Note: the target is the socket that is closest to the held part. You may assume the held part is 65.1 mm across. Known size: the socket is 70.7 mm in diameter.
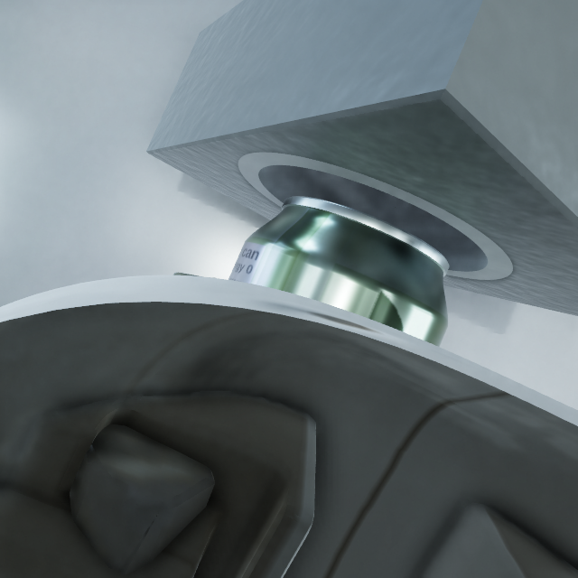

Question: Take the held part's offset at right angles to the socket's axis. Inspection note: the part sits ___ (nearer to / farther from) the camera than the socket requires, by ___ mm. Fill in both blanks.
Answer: Farther from, 4.4 mm

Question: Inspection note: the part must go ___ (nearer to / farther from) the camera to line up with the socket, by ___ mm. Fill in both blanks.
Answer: Nearer to, 4.4 mm
